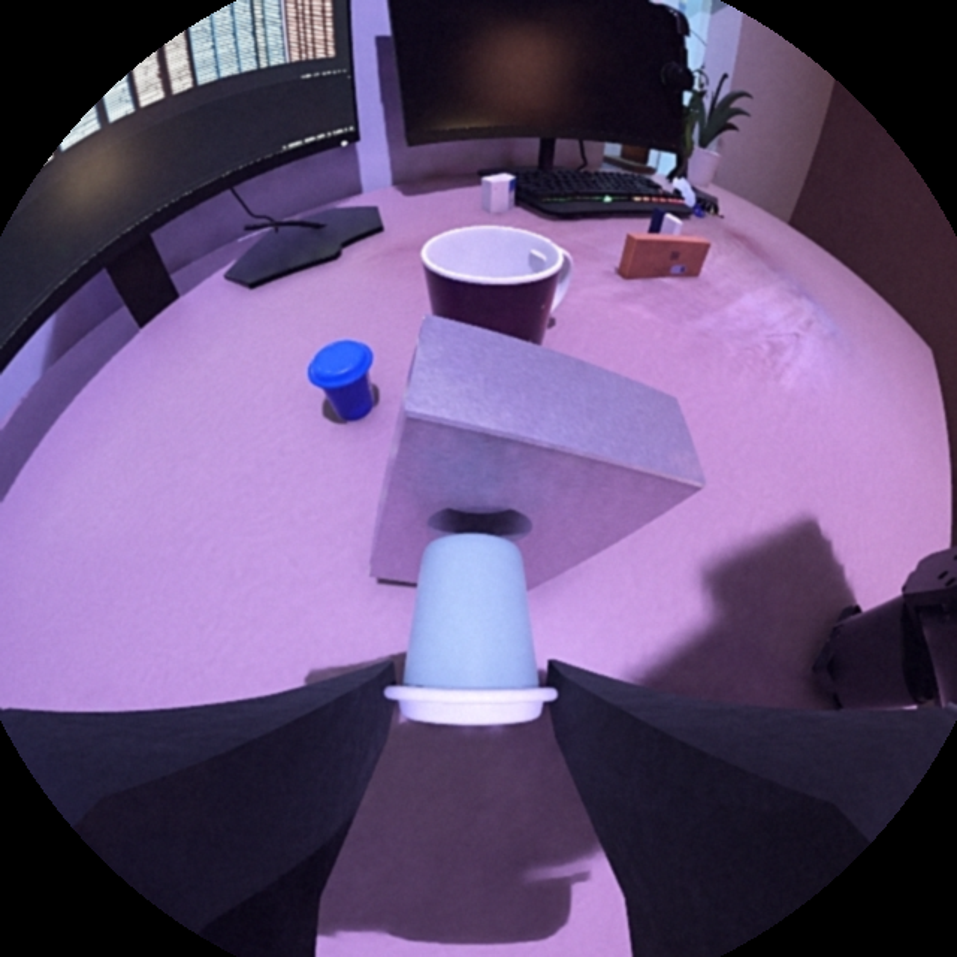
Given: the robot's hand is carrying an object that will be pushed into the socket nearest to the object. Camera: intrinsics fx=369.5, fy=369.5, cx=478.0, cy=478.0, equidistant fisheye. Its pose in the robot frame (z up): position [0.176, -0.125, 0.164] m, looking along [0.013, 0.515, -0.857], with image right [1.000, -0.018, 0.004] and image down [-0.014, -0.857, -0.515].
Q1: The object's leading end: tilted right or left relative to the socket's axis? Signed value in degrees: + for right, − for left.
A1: -1
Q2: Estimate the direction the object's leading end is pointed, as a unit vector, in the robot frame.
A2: [0.02, 1.00, -0.04]
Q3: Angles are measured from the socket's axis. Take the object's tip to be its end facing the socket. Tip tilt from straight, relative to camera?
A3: 2° away from the camera.
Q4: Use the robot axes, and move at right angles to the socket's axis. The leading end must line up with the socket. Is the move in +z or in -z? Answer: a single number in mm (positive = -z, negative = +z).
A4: 0
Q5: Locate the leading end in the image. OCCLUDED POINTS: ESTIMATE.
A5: [472, 551]
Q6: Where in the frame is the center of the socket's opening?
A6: [479, 528]
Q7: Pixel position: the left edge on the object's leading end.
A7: [424, 550]
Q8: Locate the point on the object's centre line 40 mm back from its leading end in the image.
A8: [470, 712]
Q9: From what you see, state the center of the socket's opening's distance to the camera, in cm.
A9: 9.6 cm
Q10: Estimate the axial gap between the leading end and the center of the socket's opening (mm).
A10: 6 mm
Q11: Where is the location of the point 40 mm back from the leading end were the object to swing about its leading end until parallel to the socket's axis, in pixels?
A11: [468, 712]
